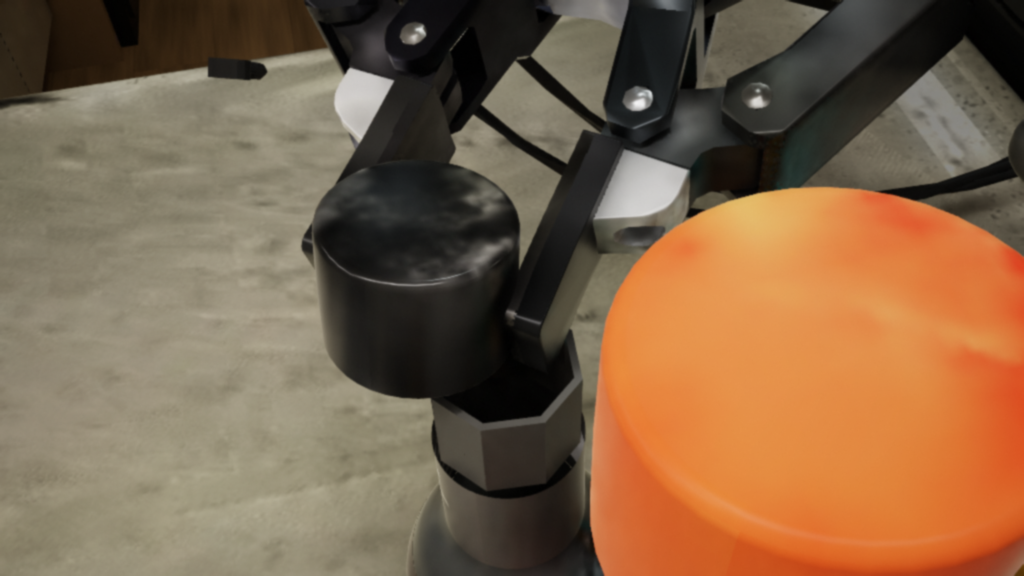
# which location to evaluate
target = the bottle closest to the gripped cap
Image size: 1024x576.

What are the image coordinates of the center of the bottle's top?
[502, 363]

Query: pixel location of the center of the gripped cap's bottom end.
[419, 327]

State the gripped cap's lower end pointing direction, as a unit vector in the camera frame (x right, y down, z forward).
[-0.05, 0.74, 0.67]

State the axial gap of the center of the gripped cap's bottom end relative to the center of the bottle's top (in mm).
7.8 mm

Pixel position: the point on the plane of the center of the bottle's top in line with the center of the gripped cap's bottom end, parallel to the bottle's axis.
[424, 354]

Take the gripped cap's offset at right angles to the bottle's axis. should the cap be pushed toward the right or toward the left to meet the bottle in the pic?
toward the right

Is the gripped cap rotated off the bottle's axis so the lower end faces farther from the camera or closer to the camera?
Closer

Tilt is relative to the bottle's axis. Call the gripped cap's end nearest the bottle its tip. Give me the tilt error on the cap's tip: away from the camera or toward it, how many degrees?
Toward the camera, 7°

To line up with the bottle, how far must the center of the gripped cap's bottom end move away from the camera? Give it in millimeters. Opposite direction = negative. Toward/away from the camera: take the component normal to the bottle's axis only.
-3.9

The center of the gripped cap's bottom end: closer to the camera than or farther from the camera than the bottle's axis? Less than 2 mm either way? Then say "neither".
Farther

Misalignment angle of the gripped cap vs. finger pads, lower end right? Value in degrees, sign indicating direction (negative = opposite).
-1

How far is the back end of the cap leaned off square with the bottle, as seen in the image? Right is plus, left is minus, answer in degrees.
6°

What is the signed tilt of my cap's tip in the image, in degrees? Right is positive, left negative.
-6°
